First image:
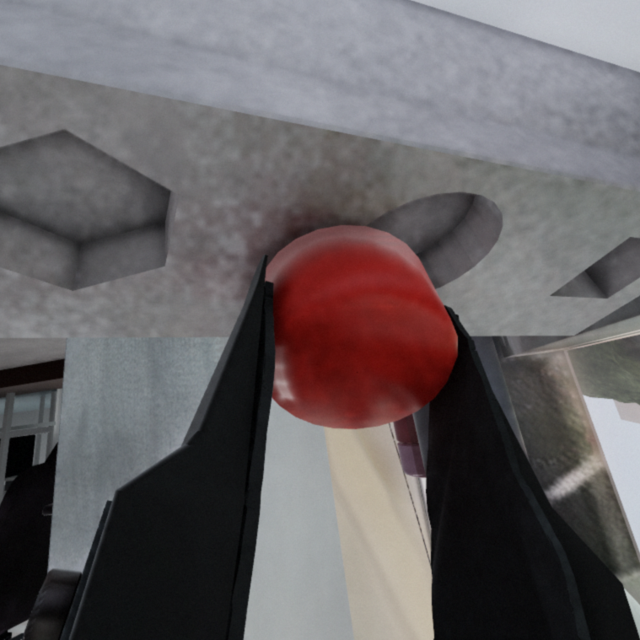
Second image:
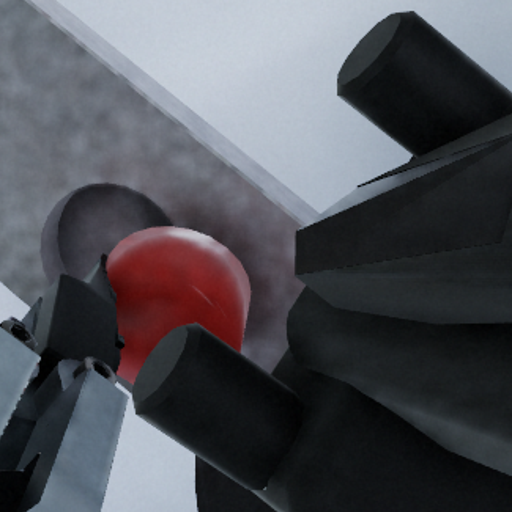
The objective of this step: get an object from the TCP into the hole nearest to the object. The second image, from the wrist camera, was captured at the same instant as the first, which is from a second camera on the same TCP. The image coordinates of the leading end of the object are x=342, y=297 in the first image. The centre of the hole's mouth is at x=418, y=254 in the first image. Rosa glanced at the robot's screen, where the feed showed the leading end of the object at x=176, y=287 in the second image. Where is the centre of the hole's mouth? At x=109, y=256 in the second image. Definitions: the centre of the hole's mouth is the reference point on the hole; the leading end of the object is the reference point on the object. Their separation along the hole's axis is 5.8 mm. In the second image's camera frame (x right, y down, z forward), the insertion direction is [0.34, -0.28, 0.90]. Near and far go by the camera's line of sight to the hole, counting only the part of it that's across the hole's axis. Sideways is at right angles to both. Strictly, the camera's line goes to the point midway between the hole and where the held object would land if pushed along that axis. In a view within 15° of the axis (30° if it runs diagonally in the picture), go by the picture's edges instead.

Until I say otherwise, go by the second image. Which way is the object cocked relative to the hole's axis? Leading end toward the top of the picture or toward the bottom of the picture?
up
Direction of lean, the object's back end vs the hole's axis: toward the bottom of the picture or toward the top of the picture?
down
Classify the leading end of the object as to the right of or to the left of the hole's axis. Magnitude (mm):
16.8 mm right
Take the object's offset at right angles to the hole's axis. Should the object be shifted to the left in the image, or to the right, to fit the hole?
It should be shifted to the left.
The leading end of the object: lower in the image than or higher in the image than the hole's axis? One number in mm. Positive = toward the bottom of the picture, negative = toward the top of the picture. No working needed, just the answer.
+3.2
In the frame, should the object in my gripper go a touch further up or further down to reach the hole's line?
up
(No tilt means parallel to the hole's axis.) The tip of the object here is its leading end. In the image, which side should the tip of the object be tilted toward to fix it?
Right
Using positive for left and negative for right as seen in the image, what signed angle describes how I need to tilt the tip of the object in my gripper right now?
-4°
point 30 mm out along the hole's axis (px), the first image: x=497, y=410
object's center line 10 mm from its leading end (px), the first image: x=350, y=336
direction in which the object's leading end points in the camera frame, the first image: [0.00, -0.52, 0.86]
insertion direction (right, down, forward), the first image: [-0.18, -0.74, 0.64]
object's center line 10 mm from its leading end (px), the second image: x=167, y=317
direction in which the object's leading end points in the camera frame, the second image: [0.26, -0.60, 0.76]
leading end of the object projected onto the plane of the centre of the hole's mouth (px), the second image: x=182, y=278
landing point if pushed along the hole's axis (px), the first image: x=333, y=272
